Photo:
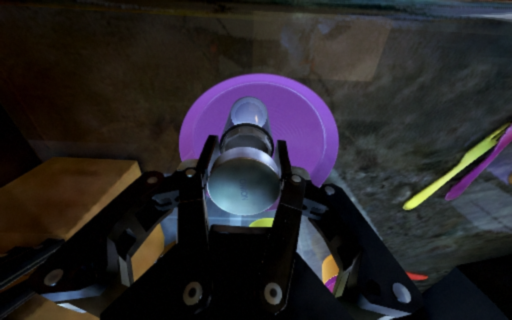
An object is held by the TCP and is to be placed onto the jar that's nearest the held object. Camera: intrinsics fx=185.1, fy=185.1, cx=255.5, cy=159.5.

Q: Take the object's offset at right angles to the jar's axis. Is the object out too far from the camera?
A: Yes
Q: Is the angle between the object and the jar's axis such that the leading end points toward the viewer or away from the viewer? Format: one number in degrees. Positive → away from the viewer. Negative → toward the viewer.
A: +3
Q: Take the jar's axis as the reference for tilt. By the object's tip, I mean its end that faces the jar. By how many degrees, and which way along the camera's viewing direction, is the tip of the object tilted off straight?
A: 3° away from the camera
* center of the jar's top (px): (246,155)
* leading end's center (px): (244,177)
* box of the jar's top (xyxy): [220, 133, 271, 175]
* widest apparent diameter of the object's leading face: 68 px
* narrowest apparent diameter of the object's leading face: 55 px
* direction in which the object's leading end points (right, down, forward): [-0.01, -0.50, 0.87]
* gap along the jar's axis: 22.3 mm
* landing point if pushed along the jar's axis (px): (246,158)
